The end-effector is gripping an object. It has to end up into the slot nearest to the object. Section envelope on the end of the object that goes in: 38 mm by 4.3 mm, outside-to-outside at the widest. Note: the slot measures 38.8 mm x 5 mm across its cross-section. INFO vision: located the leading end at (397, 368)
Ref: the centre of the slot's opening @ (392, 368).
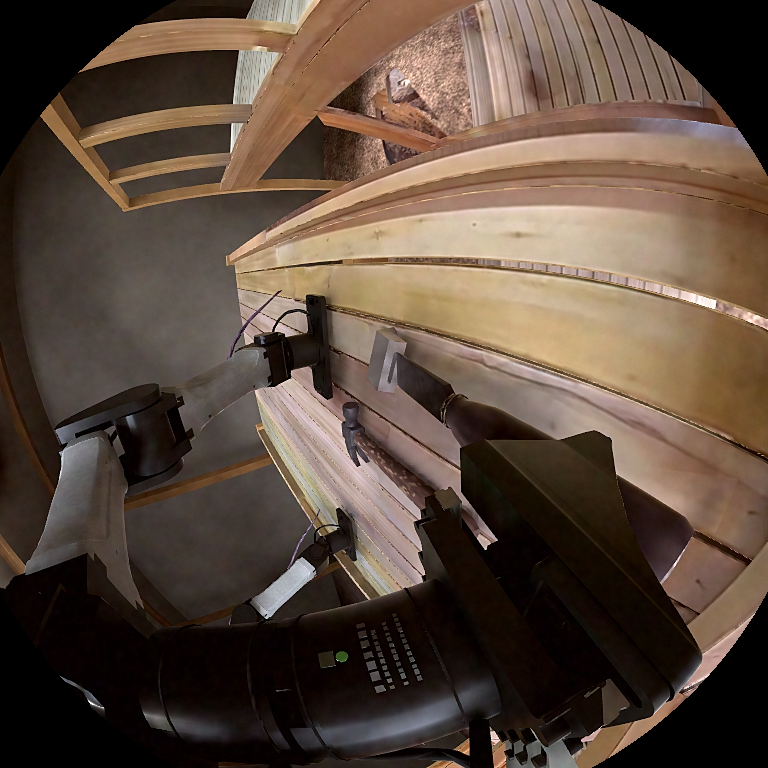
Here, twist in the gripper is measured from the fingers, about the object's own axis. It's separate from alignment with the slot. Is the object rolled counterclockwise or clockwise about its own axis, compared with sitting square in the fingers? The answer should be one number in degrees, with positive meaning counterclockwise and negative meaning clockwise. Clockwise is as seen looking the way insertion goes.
-6.9
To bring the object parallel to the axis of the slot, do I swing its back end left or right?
left
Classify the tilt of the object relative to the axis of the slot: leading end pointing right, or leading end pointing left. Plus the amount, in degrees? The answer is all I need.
2.0° left
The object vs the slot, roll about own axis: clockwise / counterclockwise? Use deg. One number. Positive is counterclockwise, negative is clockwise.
14.6
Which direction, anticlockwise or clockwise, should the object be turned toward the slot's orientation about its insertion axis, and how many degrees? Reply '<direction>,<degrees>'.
clockwise,14.6
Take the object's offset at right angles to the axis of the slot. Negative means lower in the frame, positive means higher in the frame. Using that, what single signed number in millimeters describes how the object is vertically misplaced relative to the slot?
+5.2 mm
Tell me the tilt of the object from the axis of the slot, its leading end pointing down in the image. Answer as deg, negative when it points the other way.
4.3
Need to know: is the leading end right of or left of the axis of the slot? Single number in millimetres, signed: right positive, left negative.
0.0
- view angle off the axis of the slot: 27.8°
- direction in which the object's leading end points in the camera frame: [-0.33, -0.31, 0.89]
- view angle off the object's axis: 27.0°
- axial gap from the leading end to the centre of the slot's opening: 15.8 mm
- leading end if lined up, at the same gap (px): (397, 373)
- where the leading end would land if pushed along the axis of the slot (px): (392, 363)
